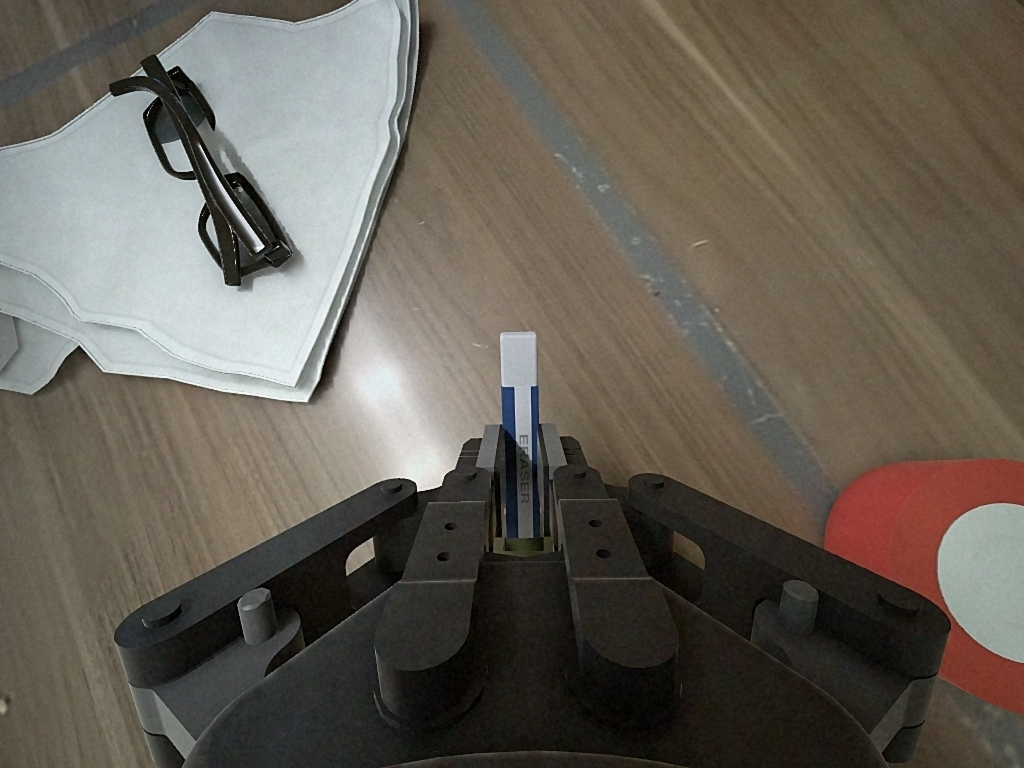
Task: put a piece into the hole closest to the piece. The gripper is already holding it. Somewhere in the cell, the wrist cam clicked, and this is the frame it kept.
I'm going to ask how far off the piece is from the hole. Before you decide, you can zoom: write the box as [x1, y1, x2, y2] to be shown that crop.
[430, 430, 600, 600]
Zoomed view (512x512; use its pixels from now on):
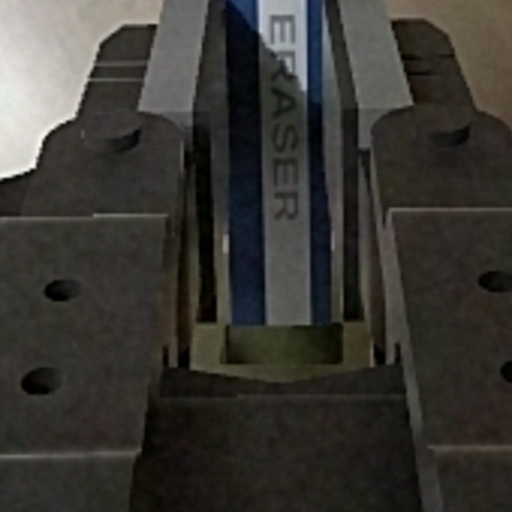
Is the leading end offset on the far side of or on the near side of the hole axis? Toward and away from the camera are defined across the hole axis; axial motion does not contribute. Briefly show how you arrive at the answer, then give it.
Leading end at (280, 310), hole at (282, 343)
Gap along the axis ≈ 7.0 mm
Pushed straight in, it lands at (283, 362)
Its miss has a component of 19.6 px to the near side
Scale that way ≈ 4.12 px/mm
Offset = 19.6 / 4.12 = 4.8 mm
Final answer: near side
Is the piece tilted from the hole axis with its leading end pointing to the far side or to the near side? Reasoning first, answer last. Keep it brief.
Leading end at (280, 310)
30 mm back along its center line: (275, 88)
If it were straight, that would be at (270, 77)
The difference has a component of 9.6 px to the near side
At about 2.7 px/mm, that's 9.6 / 2.7 = 3.6 mm
Its tail end leans asin(3.6 / 30) = 7° that way, so its leading end points to the far side
Final answer: far side
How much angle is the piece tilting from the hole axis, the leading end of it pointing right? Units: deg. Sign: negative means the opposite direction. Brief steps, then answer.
Leading end at (280, 310)
30 mm back along its center line: (275, 88)
If it were straight, that would be at (270, 77)
The difference has a component of 4.3 px right
At about 8.41 px/mm, that's 4.3 / 8.41 = 0.5 mm
Its tail end leans asin(0.5 / 30) = 1° that way, so its leading end points left
Final answer: -1
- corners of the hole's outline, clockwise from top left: (225, 323), (342, 322), (342, 364), (218, 365)
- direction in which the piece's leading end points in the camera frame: [0.03, 0.96, 0.27]
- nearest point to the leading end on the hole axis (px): (279, 291)
